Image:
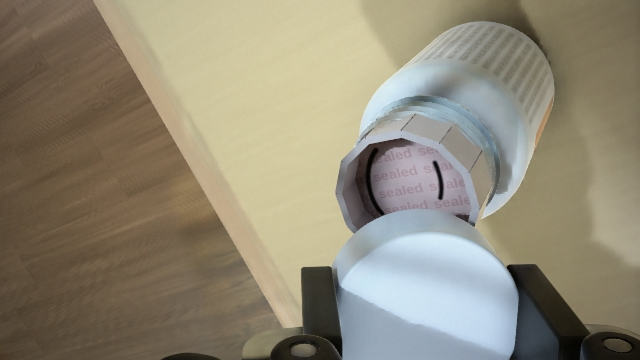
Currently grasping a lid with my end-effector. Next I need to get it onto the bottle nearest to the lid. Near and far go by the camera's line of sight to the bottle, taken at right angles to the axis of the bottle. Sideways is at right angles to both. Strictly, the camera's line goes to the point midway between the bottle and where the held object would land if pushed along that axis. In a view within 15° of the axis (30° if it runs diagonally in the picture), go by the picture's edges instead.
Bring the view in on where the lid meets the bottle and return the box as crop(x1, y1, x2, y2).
crop(290, 20, 630, 360)
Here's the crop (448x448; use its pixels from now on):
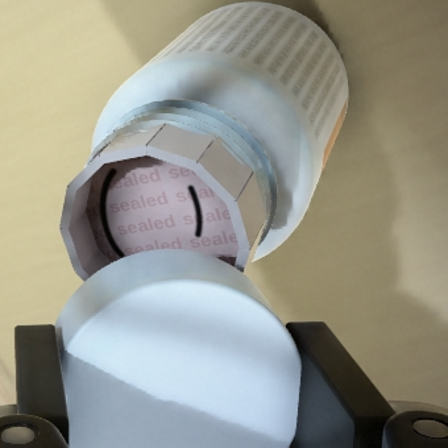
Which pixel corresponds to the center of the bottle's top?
[150, 238]
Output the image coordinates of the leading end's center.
[164, 359]
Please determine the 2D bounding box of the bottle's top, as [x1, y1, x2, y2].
[59, 145, 250, 324]
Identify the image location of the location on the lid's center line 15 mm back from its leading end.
[177, 395]
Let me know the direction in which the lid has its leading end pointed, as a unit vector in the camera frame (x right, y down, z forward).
[-0.02, -0.27, 0.96]
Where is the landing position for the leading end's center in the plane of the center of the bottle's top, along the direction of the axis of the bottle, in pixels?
[181, 329]
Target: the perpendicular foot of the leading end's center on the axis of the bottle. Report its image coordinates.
[131, 265]
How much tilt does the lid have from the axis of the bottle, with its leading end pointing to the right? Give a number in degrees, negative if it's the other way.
-18
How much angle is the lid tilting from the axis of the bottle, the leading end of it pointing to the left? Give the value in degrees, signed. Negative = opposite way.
18
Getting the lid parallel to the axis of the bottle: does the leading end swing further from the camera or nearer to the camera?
nearer
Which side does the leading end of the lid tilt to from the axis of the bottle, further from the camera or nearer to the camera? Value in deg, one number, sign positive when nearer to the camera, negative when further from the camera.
-21
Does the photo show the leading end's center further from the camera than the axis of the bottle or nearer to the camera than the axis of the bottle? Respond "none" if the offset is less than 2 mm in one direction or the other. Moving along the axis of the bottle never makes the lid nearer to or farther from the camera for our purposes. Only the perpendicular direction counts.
further
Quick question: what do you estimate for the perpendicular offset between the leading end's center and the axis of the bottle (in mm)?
20.2 mm
